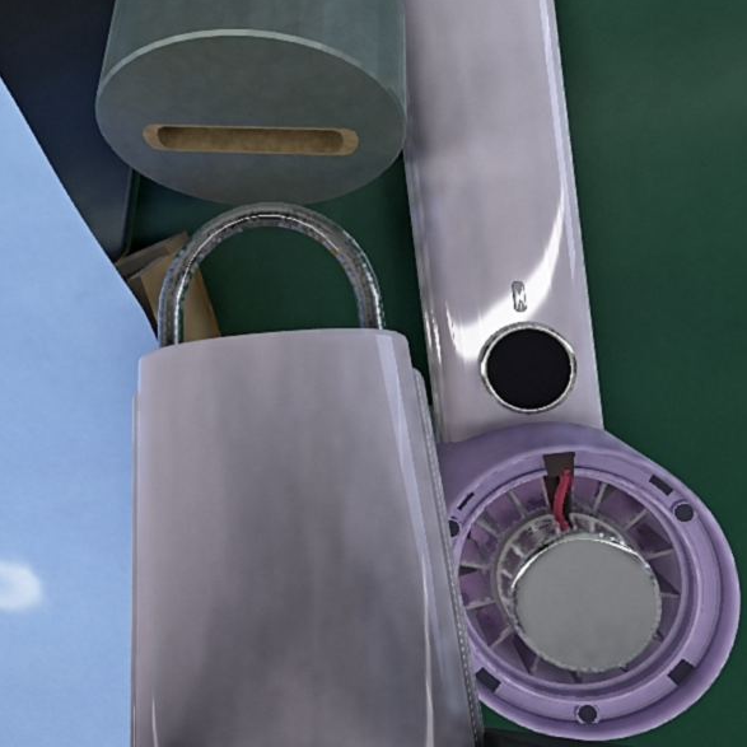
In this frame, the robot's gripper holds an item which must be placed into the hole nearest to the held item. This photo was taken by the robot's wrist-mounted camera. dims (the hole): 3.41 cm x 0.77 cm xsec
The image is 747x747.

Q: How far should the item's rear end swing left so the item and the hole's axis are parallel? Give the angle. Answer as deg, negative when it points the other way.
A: 8
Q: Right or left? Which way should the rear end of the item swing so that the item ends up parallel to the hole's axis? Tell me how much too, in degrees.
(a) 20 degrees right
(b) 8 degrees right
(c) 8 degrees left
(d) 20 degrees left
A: c
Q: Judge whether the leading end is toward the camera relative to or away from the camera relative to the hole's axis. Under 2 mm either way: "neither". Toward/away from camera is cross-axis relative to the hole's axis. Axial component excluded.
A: Toward
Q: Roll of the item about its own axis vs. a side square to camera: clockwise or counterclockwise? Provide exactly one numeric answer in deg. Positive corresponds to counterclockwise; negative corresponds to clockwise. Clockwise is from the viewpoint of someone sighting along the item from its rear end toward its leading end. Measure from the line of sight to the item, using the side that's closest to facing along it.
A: 2
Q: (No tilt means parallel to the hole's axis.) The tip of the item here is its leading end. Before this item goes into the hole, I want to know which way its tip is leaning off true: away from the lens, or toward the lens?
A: Away from the lens
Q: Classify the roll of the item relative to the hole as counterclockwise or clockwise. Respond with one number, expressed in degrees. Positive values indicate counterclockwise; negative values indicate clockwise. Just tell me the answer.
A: 1
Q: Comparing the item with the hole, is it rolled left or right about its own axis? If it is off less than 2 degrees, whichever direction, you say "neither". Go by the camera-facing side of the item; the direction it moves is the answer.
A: neither
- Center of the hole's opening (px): [249, 140]
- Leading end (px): [259, 204]
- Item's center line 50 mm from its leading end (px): [290, 573]
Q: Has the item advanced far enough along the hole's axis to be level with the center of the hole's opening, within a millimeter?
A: No
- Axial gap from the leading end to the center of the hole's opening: 19.6 mm
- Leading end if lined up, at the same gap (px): [240, 238]
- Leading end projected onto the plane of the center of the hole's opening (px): [268, 96]
